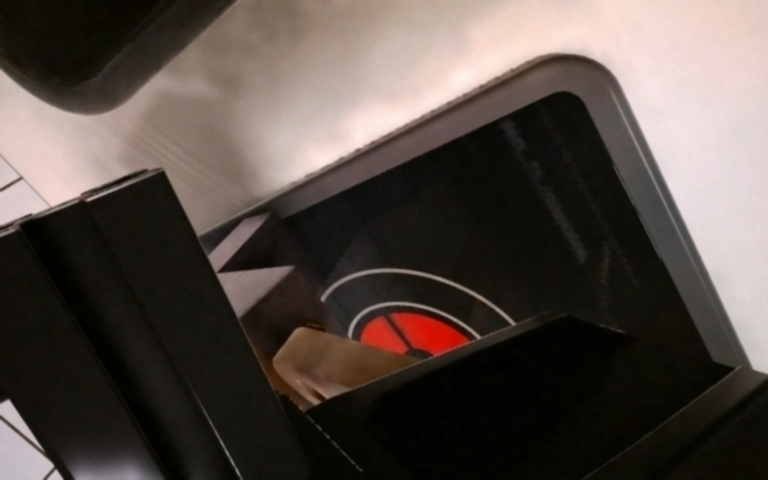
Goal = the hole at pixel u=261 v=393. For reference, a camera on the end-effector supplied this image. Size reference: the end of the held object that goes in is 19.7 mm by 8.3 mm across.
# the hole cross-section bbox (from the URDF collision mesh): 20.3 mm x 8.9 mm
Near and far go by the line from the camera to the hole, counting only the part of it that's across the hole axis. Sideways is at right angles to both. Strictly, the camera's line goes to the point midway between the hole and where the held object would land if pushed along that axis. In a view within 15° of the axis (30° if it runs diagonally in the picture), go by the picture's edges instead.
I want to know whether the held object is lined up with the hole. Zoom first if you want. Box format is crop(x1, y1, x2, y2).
crop(150, 200, 430, 480)
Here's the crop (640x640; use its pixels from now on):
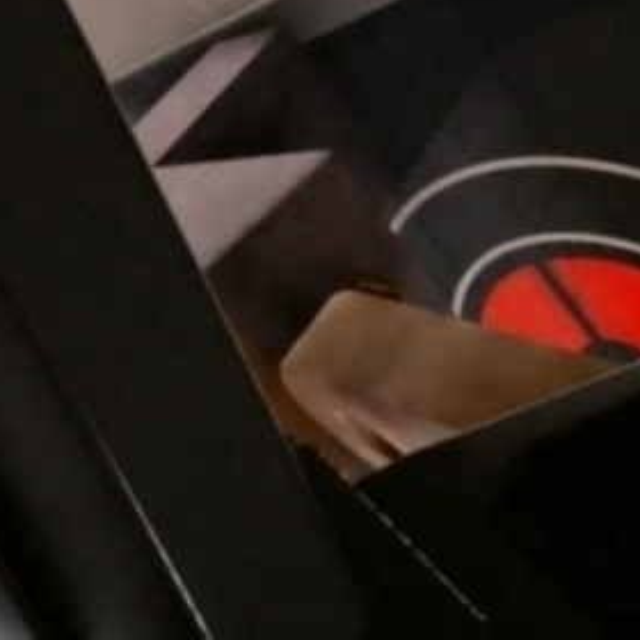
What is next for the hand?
Swing the held object's back end 3° up in the image and 6° towards the camera, pivoting on its leading end. Turn it 8° clockwise, as seen from its back end. Move the held object 7.3 mm down in the image and 3.0 mm towards the camera. Then slide it straight in.
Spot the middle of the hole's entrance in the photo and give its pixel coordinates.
[254, 442]
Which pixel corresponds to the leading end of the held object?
[338, 379]
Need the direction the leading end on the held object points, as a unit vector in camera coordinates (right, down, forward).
[-0.65, -0.01, 0.76]
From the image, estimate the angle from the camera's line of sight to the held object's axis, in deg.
34°
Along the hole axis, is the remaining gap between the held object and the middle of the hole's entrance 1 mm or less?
No
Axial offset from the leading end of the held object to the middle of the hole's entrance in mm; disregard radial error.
6.3 mm
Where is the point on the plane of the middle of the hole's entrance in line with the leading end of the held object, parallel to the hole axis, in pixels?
[307, 372]
